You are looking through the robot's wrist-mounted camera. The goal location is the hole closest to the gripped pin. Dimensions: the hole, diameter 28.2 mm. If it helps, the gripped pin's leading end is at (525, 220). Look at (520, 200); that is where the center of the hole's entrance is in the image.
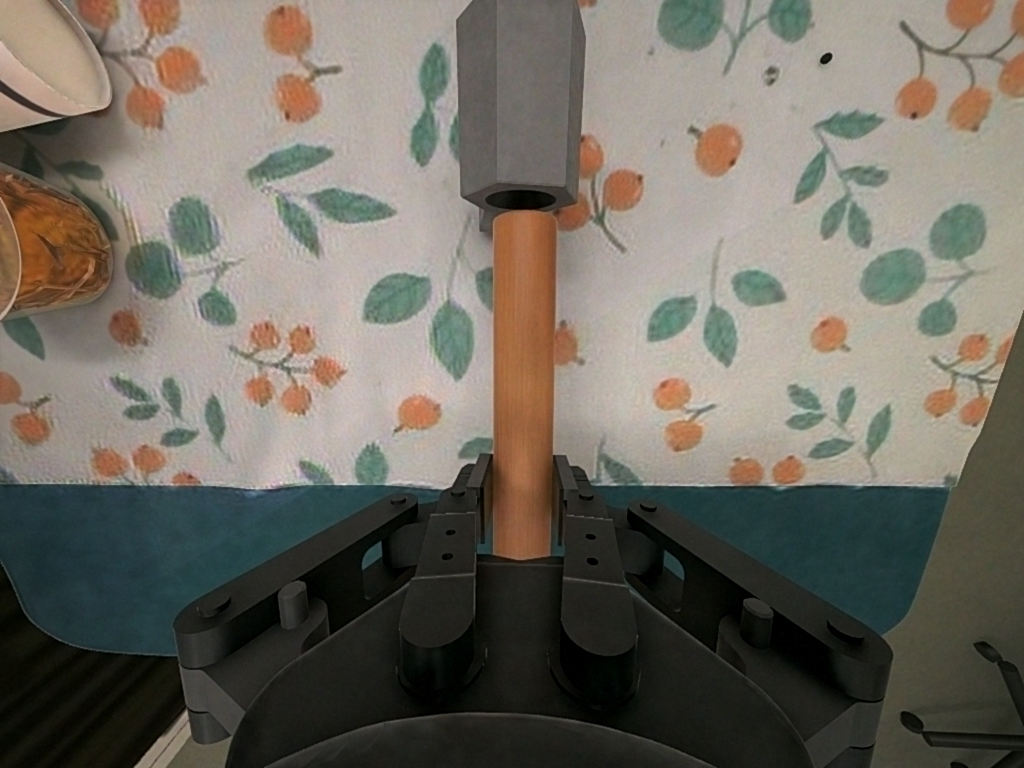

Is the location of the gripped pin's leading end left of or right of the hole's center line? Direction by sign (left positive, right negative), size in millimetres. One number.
-1.8
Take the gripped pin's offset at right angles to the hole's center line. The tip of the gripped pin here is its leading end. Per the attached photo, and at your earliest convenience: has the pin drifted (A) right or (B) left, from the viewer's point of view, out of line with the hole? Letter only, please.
A
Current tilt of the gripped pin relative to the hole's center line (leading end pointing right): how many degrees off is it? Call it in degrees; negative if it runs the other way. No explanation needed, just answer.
0
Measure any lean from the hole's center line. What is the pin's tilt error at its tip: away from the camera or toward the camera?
The tip is off by 5° away from the camera.
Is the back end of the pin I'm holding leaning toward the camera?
Yes.
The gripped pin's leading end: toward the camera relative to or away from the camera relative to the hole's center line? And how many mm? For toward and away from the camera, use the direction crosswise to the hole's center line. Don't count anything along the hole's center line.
away, 1.0 mm
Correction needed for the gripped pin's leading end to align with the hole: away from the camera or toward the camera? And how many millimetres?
toward, 1.0 mm
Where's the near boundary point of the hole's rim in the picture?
(520, 189)
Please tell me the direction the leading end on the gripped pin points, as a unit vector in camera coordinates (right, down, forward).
[0.01, -0.99, -0.16]
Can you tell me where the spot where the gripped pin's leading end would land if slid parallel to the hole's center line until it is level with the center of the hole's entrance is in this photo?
(525, 201)
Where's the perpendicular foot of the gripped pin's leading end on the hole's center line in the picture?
(520, 219)
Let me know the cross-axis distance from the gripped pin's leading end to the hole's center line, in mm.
2.1 mm
